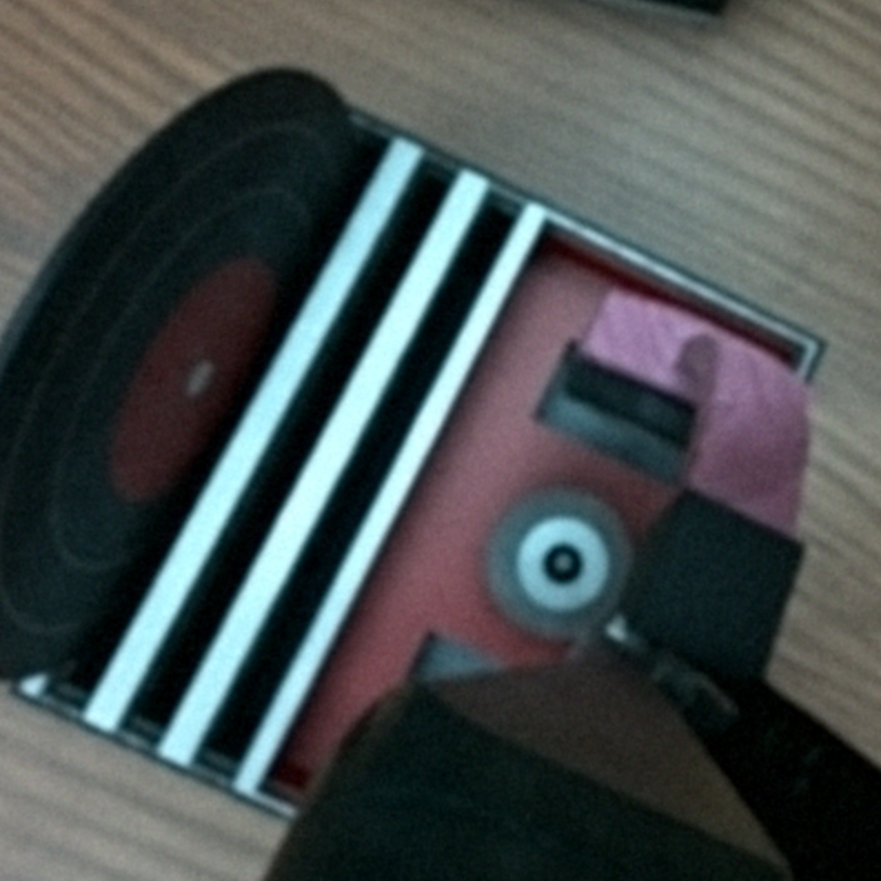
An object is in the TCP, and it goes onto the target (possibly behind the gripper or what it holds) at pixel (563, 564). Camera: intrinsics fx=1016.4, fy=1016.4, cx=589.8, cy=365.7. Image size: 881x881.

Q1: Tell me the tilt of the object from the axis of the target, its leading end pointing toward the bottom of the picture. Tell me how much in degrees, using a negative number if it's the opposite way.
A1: -5
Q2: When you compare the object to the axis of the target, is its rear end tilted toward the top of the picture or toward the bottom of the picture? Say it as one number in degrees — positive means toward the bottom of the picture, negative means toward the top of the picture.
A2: 5
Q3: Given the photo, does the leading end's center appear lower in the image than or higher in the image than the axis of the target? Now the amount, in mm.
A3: Higher, 0.2 mm
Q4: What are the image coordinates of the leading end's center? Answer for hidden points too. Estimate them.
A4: [577, 572]
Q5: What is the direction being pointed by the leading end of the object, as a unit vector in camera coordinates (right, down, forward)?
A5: [-0.09, 0.04, 1.00]
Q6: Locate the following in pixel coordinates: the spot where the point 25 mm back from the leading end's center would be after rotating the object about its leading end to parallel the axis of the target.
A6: [590, 581]
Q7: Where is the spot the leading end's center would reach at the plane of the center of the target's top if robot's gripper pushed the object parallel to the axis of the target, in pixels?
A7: [563, 563]
